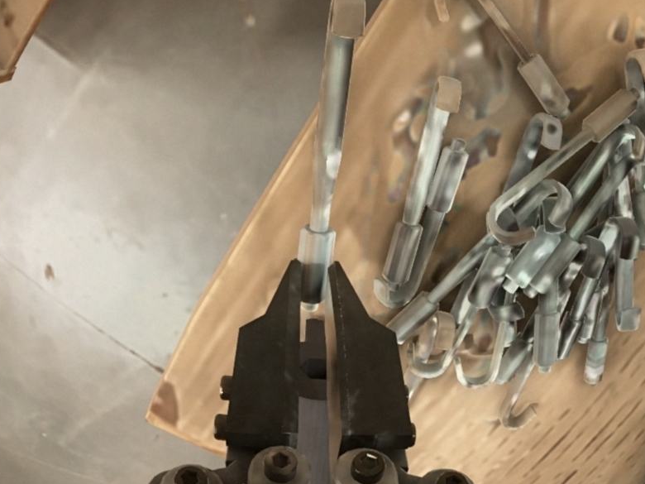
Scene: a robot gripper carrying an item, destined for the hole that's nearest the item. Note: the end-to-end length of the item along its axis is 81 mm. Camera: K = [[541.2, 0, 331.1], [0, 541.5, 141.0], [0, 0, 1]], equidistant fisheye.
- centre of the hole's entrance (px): (318, 368)
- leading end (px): (309, 309)
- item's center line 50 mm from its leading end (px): (331, 124)
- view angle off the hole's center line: 54°
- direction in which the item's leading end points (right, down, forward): [-0.12, 0.97, 0.23]
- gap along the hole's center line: 25.4 mm
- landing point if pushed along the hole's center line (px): (301, 383)
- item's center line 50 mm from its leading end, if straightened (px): (328, 123)

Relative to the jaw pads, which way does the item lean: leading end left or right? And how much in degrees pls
left, 2°

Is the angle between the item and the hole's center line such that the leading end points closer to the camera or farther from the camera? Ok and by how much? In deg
farther, 1°

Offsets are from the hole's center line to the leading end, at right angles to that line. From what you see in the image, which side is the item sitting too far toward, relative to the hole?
The left

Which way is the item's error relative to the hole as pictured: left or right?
Left

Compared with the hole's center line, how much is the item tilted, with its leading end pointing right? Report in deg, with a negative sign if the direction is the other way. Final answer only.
-1

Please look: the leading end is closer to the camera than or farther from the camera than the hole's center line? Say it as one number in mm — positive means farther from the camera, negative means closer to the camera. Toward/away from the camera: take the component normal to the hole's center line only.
-8.2

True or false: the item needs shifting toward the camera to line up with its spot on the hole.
False
